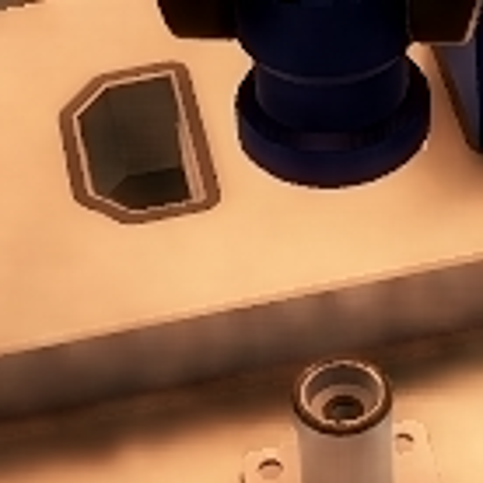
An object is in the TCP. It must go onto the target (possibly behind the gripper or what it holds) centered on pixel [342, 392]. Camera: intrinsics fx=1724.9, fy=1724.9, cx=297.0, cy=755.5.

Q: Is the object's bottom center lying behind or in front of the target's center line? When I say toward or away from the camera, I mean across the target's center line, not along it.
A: behind
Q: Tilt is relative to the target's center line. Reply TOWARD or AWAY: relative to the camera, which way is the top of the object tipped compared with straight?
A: AWAY
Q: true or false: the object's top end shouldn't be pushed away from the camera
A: true
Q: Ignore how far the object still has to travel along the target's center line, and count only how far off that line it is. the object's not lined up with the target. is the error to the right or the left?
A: to the right
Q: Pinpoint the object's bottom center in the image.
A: (333, 130)
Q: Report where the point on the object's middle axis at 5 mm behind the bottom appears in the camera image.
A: (330, 71)
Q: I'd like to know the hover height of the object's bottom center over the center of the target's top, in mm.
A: 20 mm
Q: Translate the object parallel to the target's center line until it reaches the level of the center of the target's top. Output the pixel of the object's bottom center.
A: (345, 322)
